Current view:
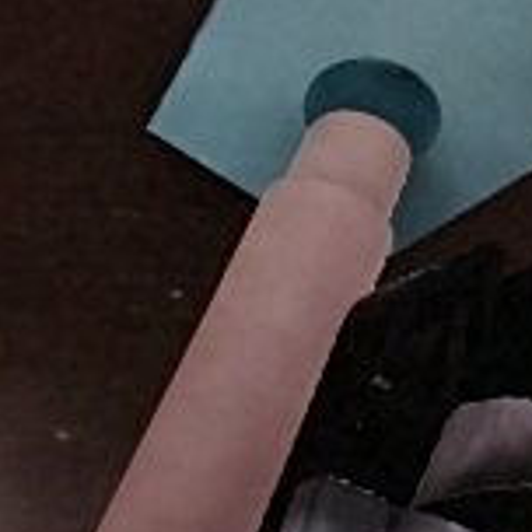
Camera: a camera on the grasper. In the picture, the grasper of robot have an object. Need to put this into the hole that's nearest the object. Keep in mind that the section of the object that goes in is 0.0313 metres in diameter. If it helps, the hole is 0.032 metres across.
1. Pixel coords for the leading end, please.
(361, 144)
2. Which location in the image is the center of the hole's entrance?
(369, 117)
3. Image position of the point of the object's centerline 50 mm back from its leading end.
(276, 331)
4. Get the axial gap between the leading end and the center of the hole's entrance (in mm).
5.1 mm
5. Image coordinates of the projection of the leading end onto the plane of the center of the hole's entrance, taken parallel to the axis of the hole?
(366, 128)
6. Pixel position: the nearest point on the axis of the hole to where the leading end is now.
(364, 133)
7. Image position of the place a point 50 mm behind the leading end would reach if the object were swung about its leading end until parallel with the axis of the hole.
(297, 321)
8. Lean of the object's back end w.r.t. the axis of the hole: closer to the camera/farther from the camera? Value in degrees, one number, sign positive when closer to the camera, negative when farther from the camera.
-10.7
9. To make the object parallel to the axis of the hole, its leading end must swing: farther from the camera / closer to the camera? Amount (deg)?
Farther, 10.7°
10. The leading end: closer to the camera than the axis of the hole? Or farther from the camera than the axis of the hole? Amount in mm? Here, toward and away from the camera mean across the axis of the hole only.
Farther, 3.4 mm
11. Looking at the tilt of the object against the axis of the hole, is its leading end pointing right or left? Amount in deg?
Right, 4.2°
